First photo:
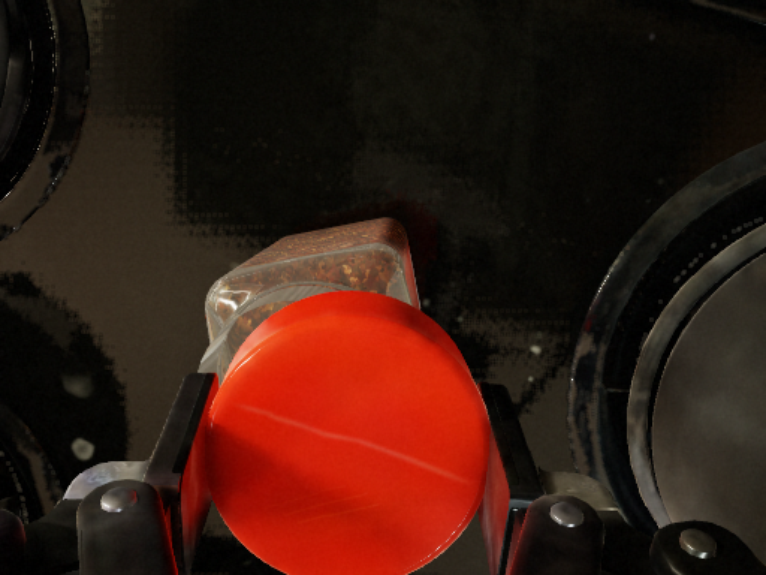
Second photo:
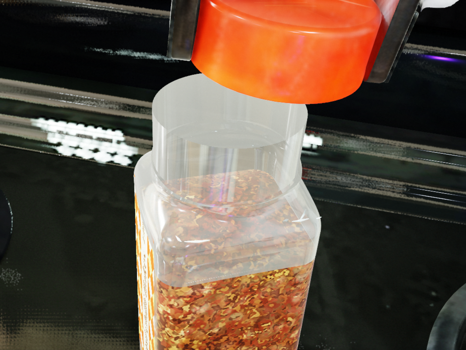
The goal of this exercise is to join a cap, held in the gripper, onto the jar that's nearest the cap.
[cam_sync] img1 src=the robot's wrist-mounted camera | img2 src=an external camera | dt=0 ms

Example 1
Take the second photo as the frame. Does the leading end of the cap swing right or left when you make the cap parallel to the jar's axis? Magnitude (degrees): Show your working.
Leading end at (275, 60)
10 mm back along its center line: (281, 31)
If it were straight, that would be at (279, 30)
The difference has a component of 2.6 px right
At about 3.27 px/mm, that's 2.6 / 3.27 = 0.8 mm
Its rear end leans asin(0.8 / 10) = 5° that way, so its leading end points left
=> 5° right
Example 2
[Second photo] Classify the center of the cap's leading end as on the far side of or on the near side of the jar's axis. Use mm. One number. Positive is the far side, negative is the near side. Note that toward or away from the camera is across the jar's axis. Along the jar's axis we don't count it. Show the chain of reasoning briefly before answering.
The second photo: leading end at (275, 60), jar at (230, 105)
The first photo: leading end at (348, 414), jar at (297, 403)
Let g be the gap along the axis, d the offset away from the second photo's camera, and s the offset to the right in the second photo
s ≈ 12.9 mm
In the second photo it looks 15.1 mm out along the axis: 0.88 g + 0.48 d - 0.02 s = 15.1
In the first photo it looks -2.5 mm out along the axis: 0.37 g - 0.9 d - 0.23 s = -2.5
Solving: g = 14.5 mm, d = 5.4 mm
=> 5.4
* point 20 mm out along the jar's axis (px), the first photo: (282, 435)
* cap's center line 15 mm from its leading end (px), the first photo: (347, 442)
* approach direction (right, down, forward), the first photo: [0.04, -0.18, 0.98]
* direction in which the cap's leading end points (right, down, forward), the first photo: [-0.03, -0.20, 0.98]
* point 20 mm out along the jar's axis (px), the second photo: (234, 47)
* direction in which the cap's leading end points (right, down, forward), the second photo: [-0.15, 0.80, 0.58]
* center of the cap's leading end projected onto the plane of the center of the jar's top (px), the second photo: (270, 101)
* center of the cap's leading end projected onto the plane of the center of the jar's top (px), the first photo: (354, 392)
